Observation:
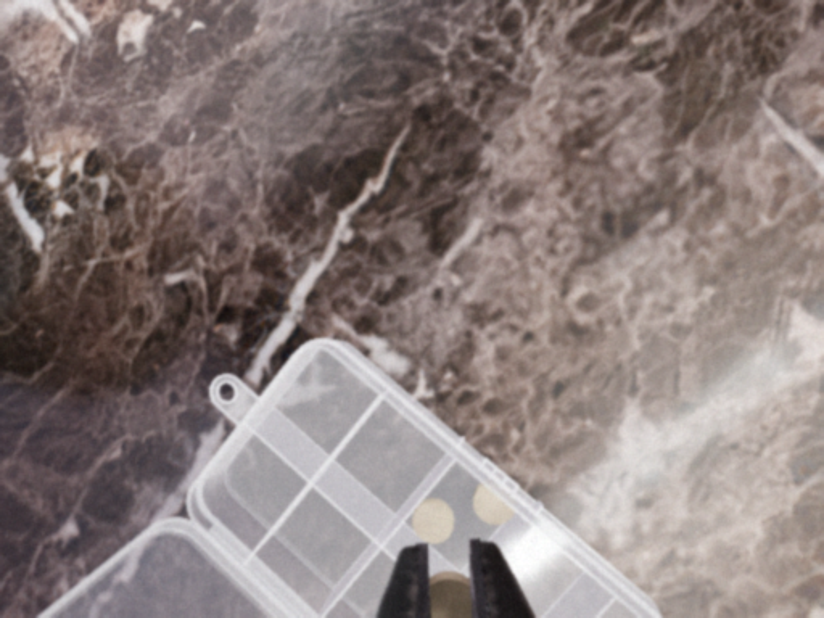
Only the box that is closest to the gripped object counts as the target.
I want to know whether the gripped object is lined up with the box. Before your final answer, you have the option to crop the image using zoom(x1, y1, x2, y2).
zoom(310, 378, 550, 618)
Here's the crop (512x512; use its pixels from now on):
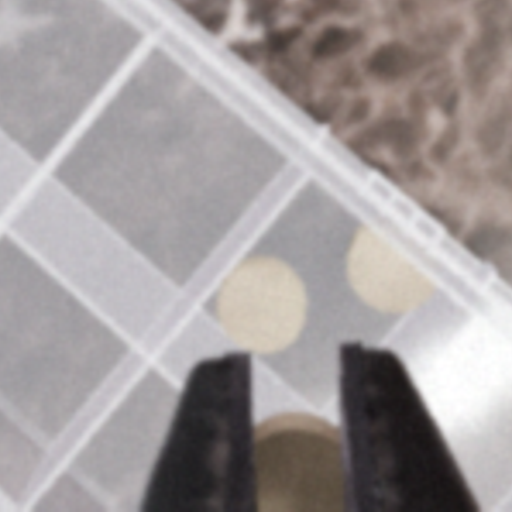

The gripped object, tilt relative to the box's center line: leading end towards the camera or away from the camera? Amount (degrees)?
towards, 1°

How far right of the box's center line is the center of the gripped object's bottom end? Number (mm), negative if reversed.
0.5
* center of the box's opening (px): (309, 338)
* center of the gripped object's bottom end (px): (295, 463)
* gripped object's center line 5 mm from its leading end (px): (297, 499)
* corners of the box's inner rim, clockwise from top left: (309, 176), (472, 315), (309, 500), (154, 360)
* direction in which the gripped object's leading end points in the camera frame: [0.05, -0.04, 1.00]
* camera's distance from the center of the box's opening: 13.6 cm
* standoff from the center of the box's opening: 25.2 mm
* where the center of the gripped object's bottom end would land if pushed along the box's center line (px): (313, 338)
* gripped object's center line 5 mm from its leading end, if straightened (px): (291, 496)
